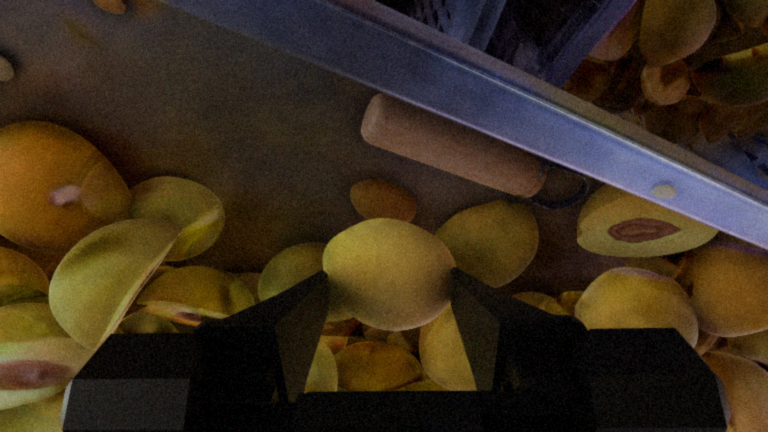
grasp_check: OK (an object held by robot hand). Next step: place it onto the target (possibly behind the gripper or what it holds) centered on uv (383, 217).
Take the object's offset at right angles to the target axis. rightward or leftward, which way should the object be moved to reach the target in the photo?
leftward

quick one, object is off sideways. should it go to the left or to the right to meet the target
to the left

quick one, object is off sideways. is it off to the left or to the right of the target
to the right

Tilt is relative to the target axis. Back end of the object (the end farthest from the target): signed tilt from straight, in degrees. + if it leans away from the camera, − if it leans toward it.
-10.7°

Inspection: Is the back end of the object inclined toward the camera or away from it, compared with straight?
The back end is inclined 10.7° toward the camera.

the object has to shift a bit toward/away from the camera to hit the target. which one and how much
toward, 5.5 mm

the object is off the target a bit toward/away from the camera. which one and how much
away, 5.5 mm

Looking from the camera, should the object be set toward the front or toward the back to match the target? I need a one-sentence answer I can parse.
It should be set toward the front.
